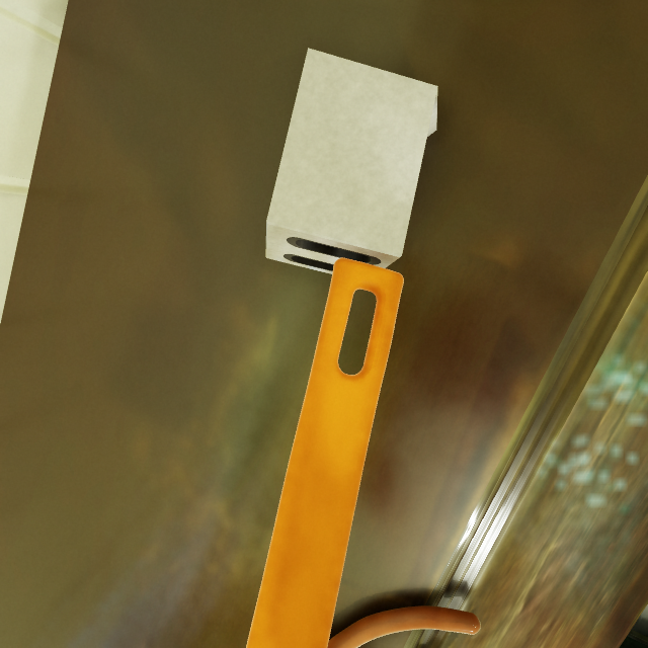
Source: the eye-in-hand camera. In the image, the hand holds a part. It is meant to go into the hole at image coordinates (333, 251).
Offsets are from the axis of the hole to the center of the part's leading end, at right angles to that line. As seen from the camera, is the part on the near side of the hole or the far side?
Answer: near
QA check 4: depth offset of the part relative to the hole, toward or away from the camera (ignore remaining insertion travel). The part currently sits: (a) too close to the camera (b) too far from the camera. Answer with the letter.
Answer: a
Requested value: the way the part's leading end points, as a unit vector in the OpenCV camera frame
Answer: [0.22, -0.95, 0.23]
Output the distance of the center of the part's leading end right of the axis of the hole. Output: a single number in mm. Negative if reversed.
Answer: 12
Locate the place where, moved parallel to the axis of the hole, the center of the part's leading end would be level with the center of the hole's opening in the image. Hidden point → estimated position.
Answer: (373, 253)
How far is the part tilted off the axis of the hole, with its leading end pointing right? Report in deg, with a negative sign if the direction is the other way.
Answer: 0
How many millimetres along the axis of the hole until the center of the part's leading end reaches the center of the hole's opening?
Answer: 4 mm
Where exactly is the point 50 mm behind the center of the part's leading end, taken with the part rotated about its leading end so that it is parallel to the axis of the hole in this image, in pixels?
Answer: (334, 432)
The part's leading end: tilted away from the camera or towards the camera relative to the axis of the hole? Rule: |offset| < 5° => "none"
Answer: Away
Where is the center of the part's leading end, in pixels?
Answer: (370, 265)
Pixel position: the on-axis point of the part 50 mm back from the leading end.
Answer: (334, 434)
